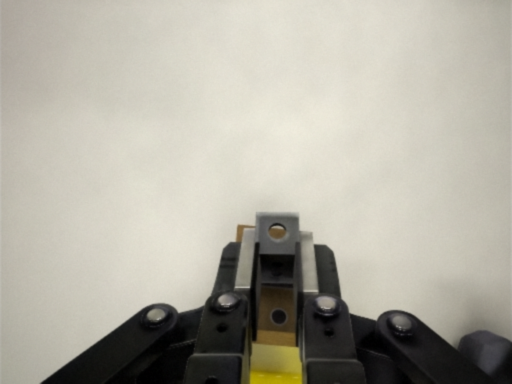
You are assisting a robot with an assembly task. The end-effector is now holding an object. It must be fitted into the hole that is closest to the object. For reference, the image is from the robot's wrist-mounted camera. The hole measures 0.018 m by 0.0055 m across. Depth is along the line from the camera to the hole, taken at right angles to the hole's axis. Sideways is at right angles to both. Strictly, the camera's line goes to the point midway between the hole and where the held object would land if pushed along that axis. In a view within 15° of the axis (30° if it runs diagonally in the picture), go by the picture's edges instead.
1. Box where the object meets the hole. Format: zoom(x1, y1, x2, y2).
zoom(230, 230, 340, 340)
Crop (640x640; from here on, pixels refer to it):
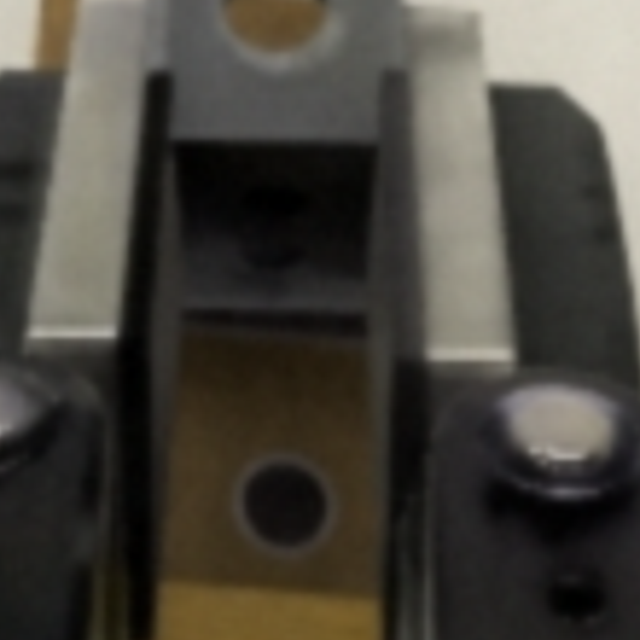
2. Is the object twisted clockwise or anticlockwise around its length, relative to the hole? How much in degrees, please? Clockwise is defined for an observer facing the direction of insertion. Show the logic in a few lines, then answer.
Across its leading end, its midline runs from [158, 286] to [388, 291]
Matched to the hole, that would run from [158, 284] to [388, 293]
So it's rolled about 1° anticlockwise
Final answer: Anticlockwise, 1°
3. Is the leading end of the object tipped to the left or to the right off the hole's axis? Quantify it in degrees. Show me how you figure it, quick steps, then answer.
Leading end at [273, 288]
20 mm back along its center line: [274, 164]
If it were straight, that would be at [322, 168]
The difference has a component of 46.4 px to the left
At about 16.54 px/mm, that's 46.4 / 16.54 = 2.8 mm
Its tail end leans asin(2.8 / 20) = 8° that way, so its leading end points to the right
Final answer: Right, 8°
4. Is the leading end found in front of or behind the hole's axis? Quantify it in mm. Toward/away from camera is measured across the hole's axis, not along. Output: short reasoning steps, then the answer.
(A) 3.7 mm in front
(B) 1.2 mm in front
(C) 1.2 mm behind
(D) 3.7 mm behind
Leading end at [273, 288], hole at [290, 294]
Gap along the axis ≈ 2.5 mm
Pushed straight in, it lands at [267, 302]
Its miss has a component of 17.0 px toward the viewer
Scale that way ≈ 13.62 px/mm
Offset = 17.0 / 13.62 = 1.2 mm
Final answer: B
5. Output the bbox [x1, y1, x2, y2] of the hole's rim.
[158, 243, 419, 344]
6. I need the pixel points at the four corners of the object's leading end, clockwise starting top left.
[159, 265], [388, 269], [389, 312], [157, 308]
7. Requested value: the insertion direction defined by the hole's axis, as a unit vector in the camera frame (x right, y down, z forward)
[-0.11, 0.54, 0.83]
